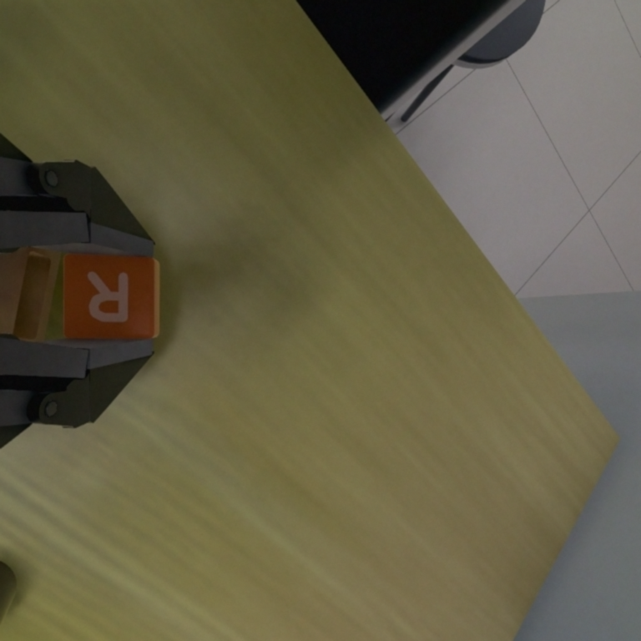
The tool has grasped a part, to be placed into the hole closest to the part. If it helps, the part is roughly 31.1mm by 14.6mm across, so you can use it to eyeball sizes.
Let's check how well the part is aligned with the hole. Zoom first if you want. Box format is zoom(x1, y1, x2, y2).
zoom(0, 170, 210, 380)
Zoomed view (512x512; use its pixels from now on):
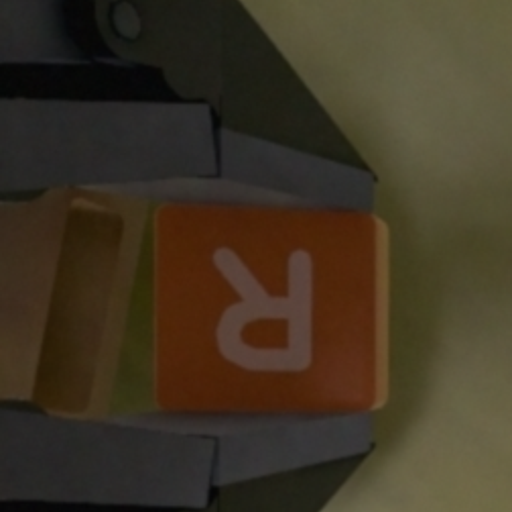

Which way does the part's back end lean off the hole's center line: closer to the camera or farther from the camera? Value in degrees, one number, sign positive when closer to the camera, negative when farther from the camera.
-5

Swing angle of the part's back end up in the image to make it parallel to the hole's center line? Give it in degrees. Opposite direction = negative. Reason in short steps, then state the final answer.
Leading end at (168,309)
30 mm back along its center line: (375,312)
If it were straight, that would be at (369,340)
The difference has a component of 28.1 px up in the image
At about 6.33 px/mm, that's 28.1 / 6.33 = 4.4 mm
Its back end leans asin(4.4 / 30) = 8° that way, so its leading end points down in the image
Answer: -8

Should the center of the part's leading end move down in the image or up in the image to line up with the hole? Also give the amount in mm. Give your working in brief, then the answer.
Leading end at (168,309), hole at (79,309)
Gap along the axis ≈ 12.8 mm
Pushed straight in, it lands at (80,295)
Its miss has a component of 13.5 px up in the image
Scale that way ≈ 6.59 px/mm
Offset = 13.5 / 6.59 = 2.0 mm
Answer: 2.0 mm down

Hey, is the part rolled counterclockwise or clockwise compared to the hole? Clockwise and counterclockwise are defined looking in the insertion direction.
counterclockwise

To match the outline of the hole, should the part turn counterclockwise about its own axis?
no

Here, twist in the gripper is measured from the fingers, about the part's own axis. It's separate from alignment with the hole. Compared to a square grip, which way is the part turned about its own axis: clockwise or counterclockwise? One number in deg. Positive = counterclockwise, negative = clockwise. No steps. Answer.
-1
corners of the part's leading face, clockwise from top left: (150,202), (185,214), (185,407), (150,412)
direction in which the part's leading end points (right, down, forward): [-0.98, -0.01, -0.21]
